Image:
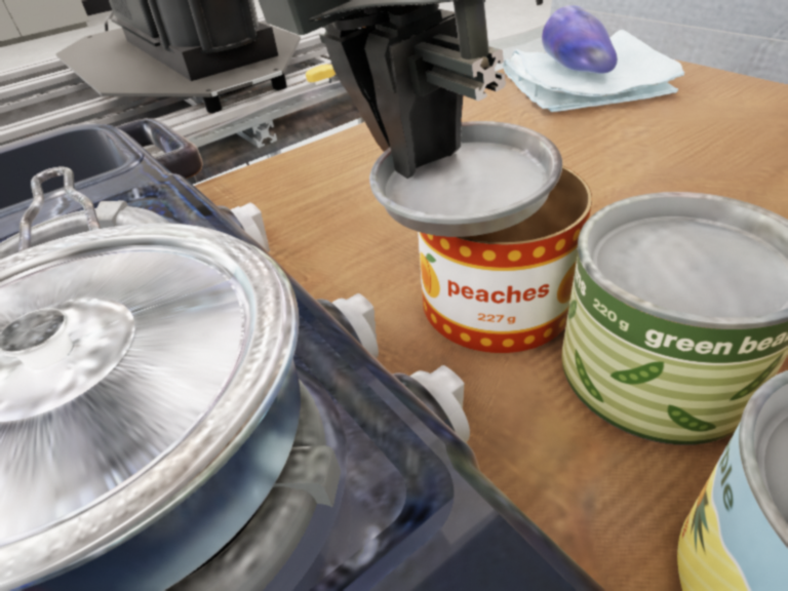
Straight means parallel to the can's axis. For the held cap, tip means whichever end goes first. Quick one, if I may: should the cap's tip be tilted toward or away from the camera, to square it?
Toward

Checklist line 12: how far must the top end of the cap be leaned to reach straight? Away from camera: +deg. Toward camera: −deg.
2°

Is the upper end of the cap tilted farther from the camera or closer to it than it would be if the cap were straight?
closer

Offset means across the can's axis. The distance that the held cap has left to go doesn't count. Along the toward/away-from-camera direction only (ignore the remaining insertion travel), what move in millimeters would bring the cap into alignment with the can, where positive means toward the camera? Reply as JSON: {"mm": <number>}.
{"mm": -9.8}

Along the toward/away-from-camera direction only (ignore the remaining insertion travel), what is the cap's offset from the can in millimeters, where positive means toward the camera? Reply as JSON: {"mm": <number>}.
{"mm": 9.8}

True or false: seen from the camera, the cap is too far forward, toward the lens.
True

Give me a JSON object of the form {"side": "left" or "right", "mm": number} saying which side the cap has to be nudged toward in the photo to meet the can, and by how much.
{"side": "right", "mm": 13.7}

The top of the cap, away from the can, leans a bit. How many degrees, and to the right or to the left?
3° to the left
